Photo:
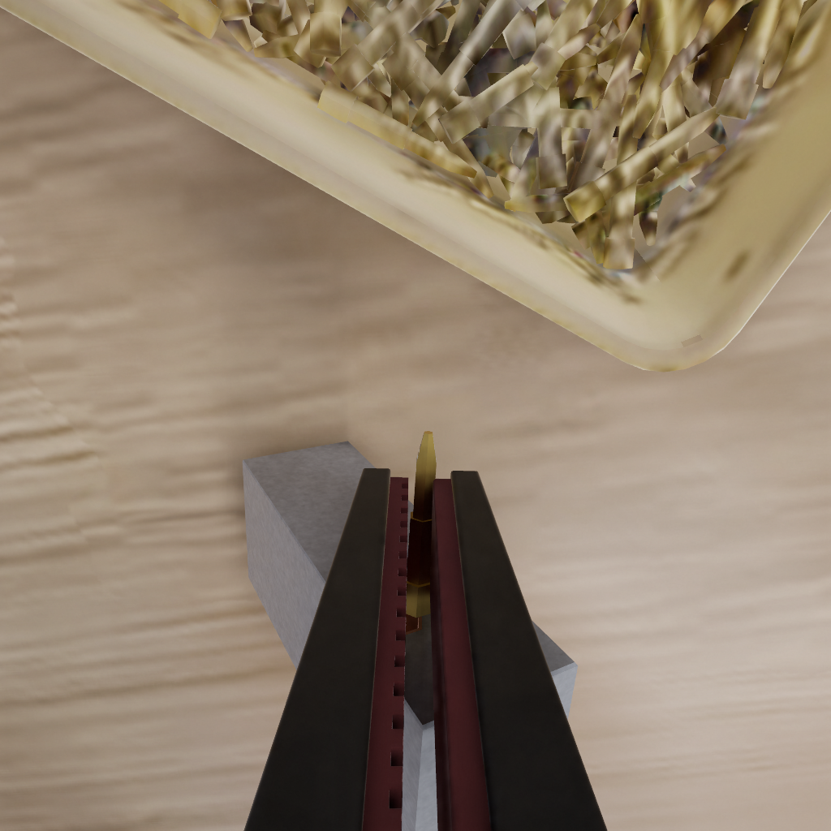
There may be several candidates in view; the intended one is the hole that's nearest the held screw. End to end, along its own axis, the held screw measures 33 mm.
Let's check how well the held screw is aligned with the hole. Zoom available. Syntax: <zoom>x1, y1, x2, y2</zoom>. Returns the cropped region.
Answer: <zoom>300, 420, 540, 660</zoom>
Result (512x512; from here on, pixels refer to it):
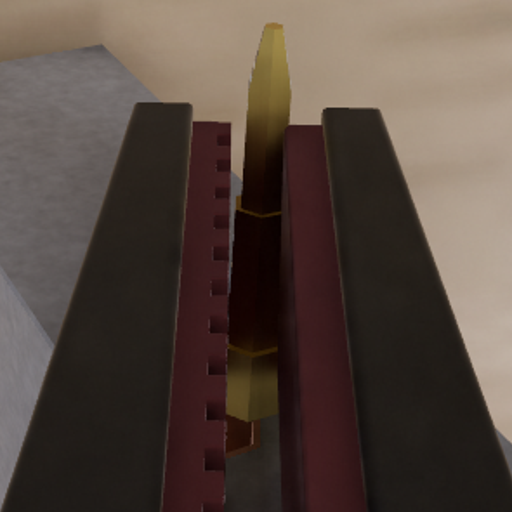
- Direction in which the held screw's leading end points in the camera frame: [-0.06, 0.95, 0.30]
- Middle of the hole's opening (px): (215, 427)
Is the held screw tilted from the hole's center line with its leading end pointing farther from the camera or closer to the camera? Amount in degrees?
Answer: 5° closer
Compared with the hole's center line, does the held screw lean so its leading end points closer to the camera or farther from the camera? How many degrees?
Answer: 5° closer
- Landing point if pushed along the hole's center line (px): (246, 426)
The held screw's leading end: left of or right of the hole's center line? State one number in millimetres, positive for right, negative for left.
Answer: 2.6
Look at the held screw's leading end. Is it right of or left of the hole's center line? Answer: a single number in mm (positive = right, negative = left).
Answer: 2.6
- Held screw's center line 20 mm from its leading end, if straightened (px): (261, 192)
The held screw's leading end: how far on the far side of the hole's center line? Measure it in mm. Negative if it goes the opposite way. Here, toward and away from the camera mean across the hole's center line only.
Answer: 0.3
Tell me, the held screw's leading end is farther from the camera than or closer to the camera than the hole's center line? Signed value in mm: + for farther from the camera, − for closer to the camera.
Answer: 0.3
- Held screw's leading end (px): (248, 400)
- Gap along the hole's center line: 2.7 mm
